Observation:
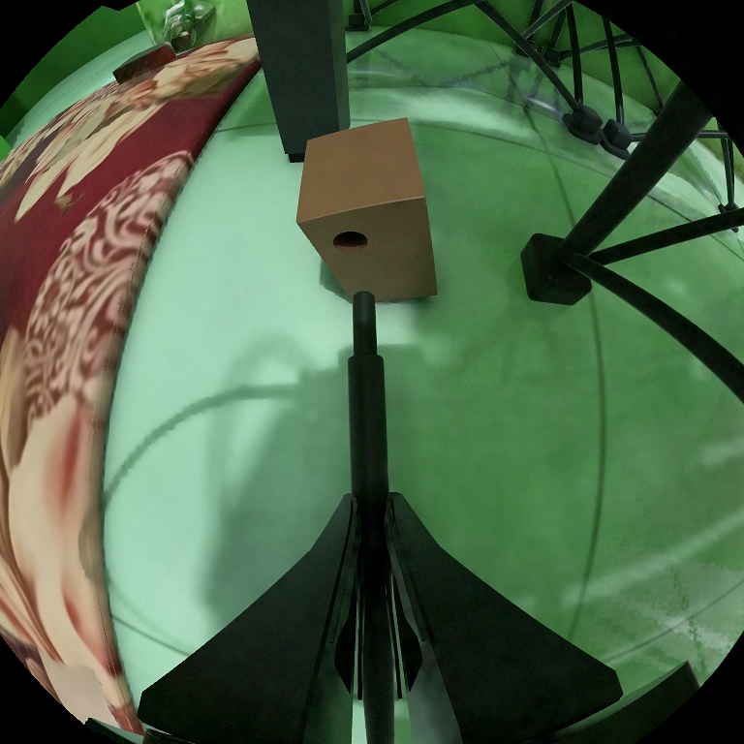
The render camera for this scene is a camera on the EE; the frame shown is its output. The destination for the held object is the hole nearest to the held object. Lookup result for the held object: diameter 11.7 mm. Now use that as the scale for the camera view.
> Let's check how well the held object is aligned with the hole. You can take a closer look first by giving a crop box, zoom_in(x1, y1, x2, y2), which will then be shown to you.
zoom_in(270, 210, 490, 430)
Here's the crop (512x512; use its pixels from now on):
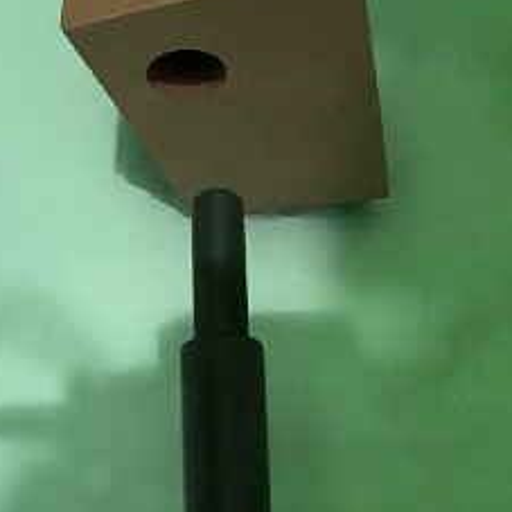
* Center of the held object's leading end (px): (217, 198)
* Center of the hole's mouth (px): (186, 74)
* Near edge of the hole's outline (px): (185, 49)
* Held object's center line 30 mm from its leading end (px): (223, 397)
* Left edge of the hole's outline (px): (145, 76)
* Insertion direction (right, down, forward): [-0.04, -0.97, 0.24]
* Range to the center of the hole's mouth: 12.0 cm
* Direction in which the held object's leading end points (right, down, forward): [-0.04, -0.97, 0.22]
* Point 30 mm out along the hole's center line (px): (189, 242)
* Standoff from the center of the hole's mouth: 22.0 mm
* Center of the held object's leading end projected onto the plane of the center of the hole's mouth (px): (213, 80)
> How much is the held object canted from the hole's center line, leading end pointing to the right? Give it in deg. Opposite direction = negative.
0.3
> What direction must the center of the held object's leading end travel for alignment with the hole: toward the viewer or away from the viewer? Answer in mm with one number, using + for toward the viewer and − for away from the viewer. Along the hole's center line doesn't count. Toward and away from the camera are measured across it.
1.8
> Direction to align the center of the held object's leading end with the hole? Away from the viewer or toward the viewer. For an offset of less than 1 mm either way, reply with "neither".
Toward
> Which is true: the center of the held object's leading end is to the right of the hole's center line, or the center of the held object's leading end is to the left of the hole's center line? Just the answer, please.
Right
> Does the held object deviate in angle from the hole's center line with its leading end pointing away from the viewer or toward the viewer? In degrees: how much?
Toward, 0.8 degrees
